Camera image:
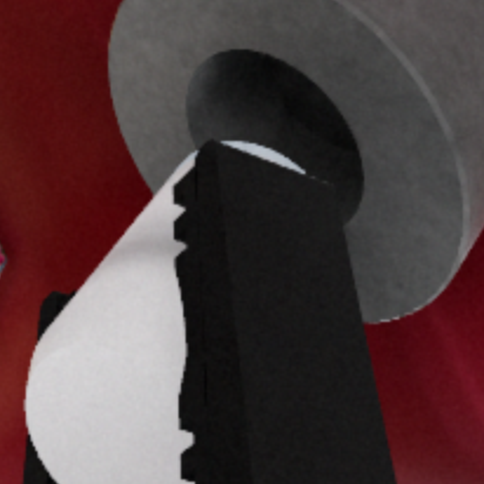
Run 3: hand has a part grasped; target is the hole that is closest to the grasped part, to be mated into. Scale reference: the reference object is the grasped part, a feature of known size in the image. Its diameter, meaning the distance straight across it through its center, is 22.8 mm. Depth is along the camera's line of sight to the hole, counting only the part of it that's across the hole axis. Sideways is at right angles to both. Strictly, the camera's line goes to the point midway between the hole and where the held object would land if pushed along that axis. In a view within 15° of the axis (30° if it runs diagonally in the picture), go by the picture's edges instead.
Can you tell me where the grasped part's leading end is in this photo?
(251, 231)
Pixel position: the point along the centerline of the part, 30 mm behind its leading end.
(122, 420)
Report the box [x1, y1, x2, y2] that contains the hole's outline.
[186, 49, 363, 236]
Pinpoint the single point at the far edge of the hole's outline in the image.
(227, 195)
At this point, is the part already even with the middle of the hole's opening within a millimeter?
no
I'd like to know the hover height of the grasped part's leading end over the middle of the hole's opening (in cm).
0.94 cm
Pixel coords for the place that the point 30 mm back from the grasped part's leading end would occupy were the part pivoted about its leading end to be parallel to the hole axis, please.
(80, 434)
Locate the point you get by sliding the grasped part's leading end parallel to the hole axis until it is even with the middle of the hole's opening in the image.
(293, 181)
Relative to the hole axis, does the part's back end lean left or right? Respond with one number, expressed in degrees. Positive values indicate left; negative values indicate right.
-4
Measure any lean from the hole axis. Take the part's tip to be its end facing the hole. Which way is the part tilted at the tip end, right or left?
Left
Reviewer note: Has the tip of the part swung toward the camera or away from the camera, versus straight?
The tip has swung 12° away from the camera.
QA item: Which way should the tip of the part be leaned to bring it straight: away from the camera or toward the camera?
The tip should be leaned 12° toward the camera.
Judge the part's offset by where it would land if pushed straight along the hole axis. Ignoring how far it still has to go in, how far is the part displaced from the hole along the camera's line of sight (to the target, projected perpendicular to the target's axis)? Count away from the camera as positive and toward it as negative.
+2.0 mm
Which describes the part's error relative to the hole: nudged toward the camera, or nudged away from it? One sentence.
It's nudged away from the camera.
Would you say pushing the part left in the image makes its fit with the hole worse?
No
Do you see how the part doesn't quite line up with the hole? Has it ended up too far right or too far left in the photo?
It's ended up too far right.
